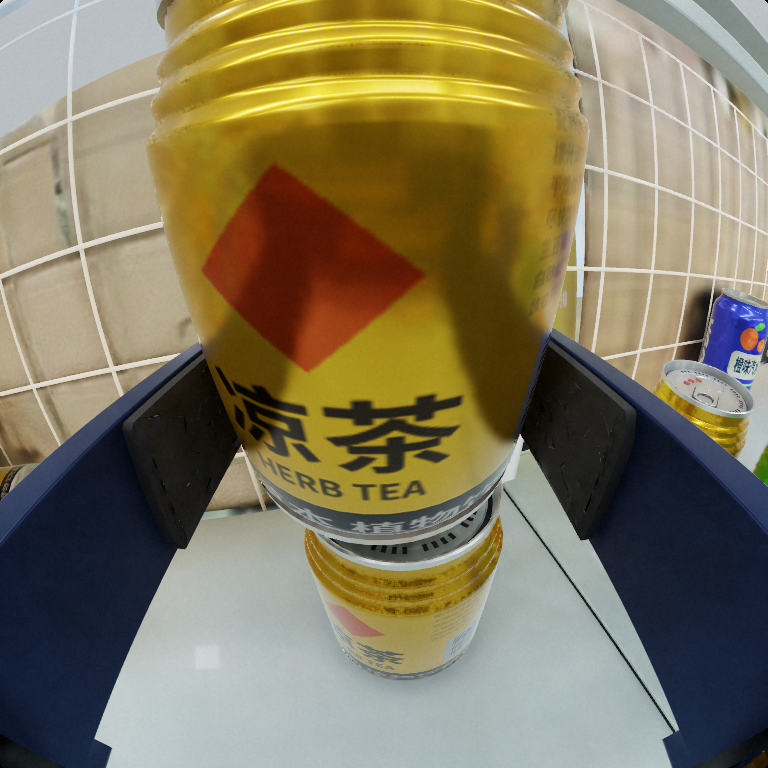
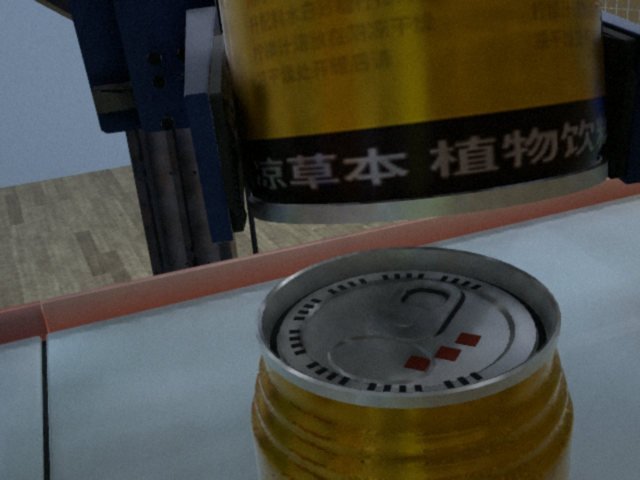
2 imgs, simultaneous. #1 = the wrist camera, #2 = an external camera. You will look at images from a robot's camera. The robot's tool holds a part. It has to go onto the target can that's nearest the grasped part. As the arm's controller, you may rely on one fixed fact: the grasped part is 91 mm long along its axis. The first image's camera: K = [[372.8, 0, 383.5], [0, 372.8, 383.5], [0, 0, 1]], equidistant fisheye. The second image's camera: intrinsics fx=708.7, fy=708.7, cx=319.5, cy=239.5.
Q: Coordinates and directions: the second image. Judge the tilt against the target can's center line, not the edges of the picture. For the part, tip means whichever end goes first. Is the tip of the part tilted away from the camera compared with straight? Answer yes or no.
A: no

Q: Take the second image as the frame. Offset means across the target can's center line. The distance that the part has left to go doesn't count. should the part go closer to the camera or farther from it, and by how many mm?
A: closer to the camera, 3.8 mm

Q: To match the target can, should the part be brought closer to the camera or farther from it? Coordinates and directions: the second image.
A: Closer

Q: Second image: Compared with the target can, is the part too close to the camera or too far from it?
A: Too far

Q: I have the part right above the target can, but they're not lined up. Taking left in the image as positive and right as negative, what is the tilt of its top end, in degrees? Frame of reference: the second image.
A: 4°

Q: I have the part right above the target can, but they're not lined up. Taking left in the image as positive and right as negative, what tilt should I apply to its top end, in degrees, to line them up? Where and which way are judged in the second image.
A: -4°

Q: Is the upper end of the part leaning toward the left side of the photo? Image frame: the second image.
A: Yes

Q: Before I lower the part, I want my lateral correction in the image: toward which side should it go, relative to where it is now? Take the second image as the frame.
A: The left.

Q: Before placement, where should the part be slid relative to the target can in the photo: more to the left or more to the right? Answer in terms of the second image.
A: It should be slid more to the left.
